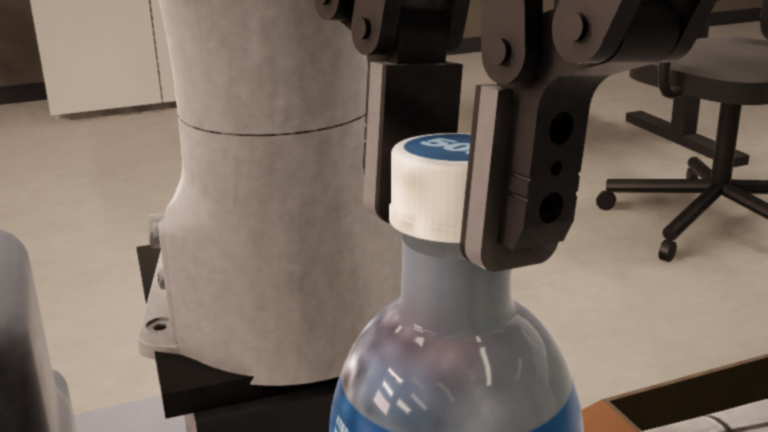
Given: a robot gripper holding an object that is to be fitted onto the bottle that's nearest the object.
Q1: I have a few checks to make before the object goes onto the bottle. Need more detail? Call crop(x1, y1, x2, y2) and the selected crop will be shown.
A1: crop(320, 70, 560, 310)
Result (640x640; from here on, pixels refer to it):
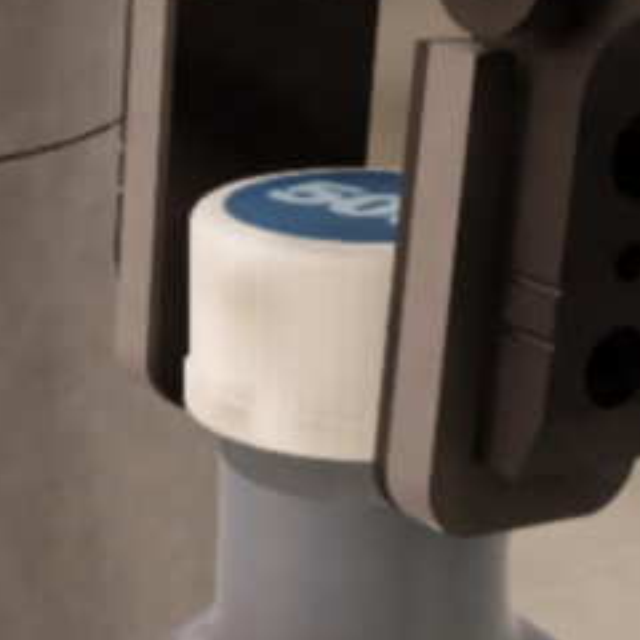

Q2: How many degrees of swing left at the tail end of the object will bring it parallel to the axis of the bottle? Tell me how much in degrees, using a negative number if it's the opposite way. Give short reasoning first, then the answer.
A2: Leading end at (367, 399)
10 mm back along its center line: (369, 287)
If it were straight, that would be at (368, 289)
The difference has a component of 1.8 px right
At about 11.98 px/mm, that's 1.8 / 11.98 = 0.2 mm
Its tail end leans asin(0.2 / 10) = 1° that way, so its leading end points left
Answer: 1

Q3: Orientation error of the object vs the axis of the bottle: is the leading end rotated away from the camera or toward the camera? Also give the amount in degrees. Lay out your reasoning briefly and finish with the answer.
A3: If it were straight, the object would be seen about 67° from end-on
It's seen about 71° from end-on
Its tail end leans 71 - 67 = 4° away from the camera, so its leading end points toward the camera
Answer: 4 degrees toward
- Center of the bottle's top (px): (364, 441)
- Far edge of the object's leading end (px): (367, 345)
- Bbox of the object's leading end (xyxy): [184, 345, 550, 463]
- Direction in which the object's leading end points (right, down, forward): [0.00, 0.95, 0.32]
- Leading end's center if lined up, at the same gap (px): (364, 401)
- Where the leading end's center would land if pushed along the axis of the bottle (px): (366, 439)
